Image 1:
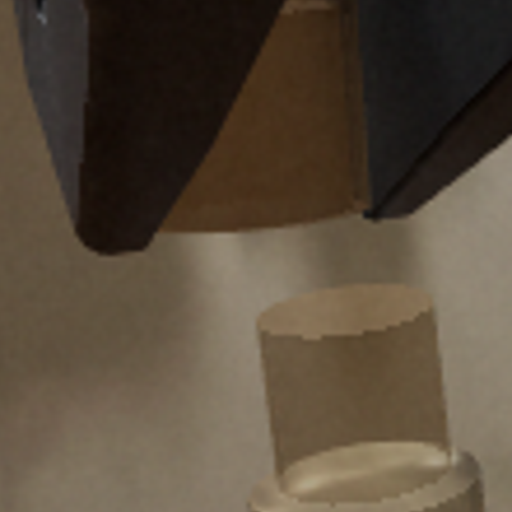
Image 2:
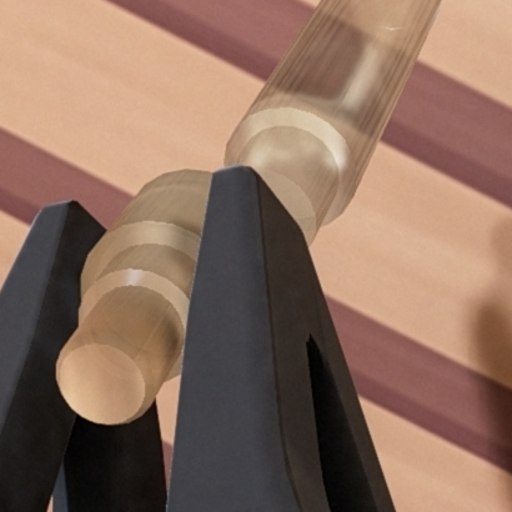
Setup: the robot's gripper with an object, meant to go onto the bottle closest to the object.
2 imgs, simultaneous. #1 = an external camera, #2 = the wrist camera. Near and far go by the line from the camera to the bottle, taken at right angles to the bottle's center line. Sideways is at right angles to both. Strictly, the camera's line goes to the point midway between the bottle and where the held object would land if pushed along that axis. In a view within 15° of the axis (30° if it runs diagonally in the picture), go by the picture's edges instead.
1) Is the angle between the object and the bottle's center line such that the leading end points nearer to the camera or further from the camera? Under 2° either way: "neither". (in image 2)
further
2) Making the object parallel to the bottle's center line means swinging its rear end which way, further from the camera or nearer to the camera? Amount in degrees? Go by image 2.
further, 6°
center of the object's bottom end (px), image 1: x=251, y=214
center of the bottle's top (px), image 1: x=345, y=309
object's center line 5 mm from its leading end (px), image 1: x=245, y=130
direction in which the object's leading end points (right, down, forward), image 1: [0.06, 0.99, 0.12]
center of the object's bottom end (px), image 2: x=196, y=239
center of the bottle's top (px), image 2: x=263, y=218
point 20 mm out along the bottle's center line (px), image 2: x=201, y=325
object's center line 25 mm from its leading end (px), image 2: x=116, y=360
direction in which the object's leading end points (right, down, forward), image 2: [0.21, -0.33, 0.92]
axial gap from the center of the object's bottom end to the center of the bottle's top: 0.6 cm
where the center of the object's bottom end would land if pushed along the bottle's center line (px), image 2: x=215, y=209
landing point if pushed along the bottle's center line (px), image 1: x=265, y=318
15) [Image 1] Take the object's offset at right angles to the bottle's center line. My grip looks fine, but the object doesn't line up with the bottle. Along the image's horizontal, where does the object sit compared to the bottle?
To the left of it.
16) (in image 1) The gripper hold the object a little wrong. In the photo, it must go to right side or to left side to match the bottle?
Right side
